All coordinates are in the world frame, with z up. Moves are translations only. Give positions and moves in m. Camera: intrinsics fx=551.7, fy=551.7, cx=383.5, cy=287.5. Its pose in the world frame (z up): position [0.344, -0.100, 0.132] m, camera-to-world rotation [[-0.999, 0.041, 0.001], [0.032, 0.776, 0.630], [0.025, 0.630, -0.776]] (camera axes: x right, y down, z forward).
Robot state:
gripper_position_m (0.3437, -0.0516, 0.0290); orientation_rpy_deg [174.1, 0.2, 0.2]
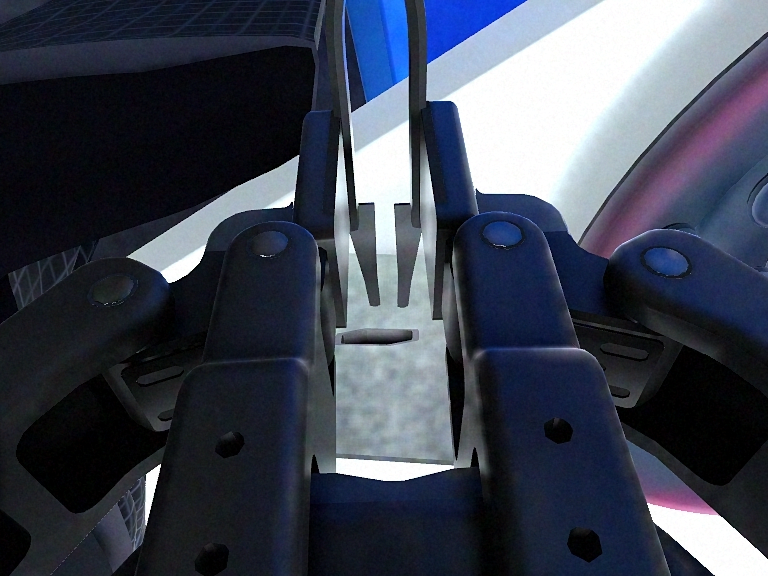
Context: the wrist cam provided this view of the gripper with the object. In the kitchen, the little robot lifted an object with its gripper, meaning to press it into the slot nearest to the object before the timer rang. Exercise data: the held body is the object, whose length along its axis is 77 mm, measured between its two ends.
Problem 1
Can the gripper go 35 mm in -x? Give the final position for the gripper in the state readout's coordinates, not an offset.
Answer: (0.3087, -0.0516, 0.0290)
